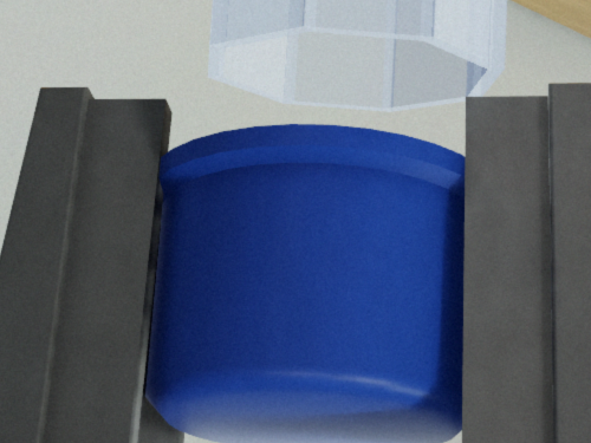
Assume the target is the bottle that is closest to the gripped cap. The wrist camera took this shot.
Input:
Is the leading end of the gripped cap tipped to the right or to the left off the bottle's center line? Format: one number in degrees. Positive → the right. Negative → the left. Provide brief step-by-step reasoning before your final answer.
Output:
Leading end at [322, 193]
20 mm back along its center line: [313, 394]
If it were straight, that would be at [310, 399]
The difference has a component of 2.7 px to the right
At about 10.64 px/mm, that's 2.7 / 10.64 = 0.3 mm
Its back end leans asin(0.3 / 20) = 1° that way, so its leading end points to the left
Answer: -1
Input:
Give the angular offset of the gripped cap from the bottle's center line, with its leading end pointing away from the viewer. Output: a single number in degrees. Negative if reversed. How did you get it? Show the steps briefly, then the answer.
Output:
If it were straight, the gripped cap would be seen about 79° from end-on
It's seen about 69° from end-on
Its back end leans 79 - 69 = 10° toward the viewer, so its leading end points away from the viewer
Answer: 10
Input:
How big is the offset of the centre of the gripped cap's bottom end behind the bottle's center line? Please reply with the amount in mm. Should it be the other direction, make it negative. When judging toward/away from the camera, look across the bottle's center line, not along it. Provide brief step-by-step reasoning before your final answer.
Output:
Leading end at [322, 193], bottle at [350, 73]
Gap along the axis ≈ 8.9 mm
Pushed straight on, it lands at [328, 105]
Its miss has a component of 33.0 px away from the viewer
Scale that way ≈ 2.77 px/mm
Offset = 33.0 / 2.77 = 11.9 mm
Answer: 11.9
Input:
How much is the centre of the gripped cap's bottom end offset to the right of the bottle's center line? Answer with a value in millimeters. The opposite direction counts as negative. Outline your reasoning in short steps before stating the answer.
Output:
Leading end at [322, 193], bottle at [350, 73]
Gap along the axis ≈ 8.9 mm
Pushed straight on, it lands at [328, 105]
Its miss has a component of 20.2 px to the left
Scale that way ≈ 10.52 px/mm
Offset = 20.2 / 10.52 = 1.9 mm
Answer: -1.9
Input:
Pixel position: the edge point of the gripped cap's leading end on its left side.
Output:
[149, 185]
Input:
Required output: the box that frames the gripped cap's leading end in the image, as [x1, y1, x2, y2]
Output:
[149, 124, 496, 248]
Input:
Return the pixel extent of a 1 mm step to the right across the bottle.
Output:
11.0
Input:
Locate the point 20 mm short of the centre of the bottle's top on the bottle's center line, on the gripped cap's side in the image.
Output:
[337, 291]
